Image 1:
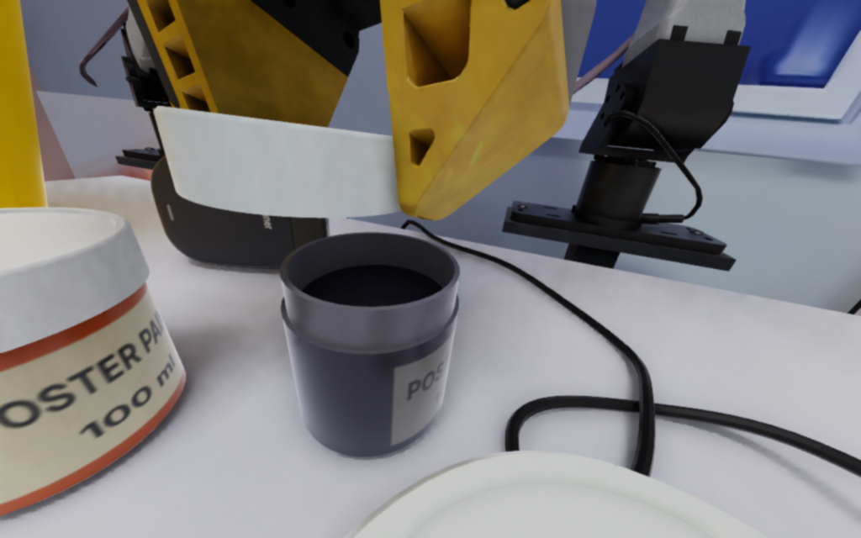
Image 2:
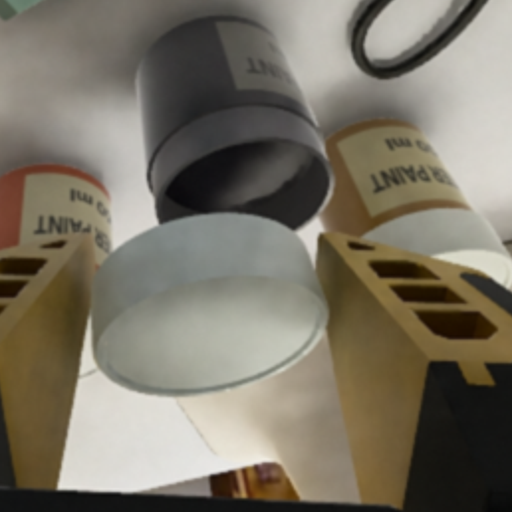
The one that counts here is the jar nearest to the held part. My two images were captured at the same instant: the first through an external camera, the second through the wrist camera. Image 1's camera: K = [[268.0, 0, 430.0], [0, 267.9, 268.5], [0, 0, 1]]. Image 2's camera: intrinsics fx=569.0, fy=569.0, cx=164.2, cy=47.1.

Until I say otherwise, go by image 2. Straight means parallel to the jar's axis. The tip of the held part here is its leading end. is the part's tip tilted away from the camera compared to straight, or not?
yes
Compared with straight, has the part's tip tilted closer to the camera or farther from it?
Farther from the camera.
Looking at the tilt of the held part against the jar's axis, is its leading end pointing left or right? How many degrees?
0 degrees
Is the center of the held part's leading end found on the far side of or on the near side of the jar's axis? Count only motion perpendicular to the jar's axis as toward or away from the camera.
far side
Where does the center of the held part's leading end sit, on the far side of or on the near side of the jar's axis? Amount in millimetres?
3.7 mm to the far side
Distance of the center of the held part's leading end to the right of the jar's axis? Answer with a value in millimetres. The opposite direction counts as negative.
-15.6
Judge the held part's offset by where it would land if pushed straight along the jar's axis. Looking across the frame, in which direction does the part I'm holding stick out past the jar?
To the left.
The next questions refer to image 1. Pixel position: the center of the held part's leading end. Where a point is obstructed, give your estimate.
x=316, y=190
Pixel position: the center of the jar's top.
x=375, y=260
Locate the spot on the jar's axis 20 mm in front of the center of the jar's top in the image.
x=375, y=189
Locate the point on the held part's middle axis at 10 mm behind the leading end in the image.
x=313, y=149
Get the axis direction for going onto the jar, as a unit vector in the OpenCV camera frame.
[-0.09, 0.89, 0.45]
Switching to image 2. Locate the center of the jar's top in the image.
x=245, y=200
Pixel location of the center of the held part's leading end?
x=201, y=281
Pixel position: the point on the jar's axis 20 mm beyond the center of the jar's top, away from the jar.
x=264, y=268
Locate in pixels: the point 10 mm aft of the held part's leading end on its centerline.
x=208, y=320
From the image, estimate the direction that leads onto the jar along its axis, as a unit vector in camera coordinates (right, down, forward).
[-0.12, -0.61, 0.78]
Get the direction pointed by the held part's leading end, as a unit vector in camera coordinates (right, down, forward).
[-0.12, -0.59, 0.80]
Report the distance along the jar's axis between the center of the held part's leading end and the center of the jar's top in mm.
17.7 mm
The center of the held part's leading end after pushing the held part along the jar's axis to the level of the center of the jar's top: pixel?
x=190, y=220
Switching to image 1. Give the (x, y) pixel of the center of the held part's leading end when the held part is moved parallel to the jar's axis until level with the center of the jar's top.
x=322, y=252
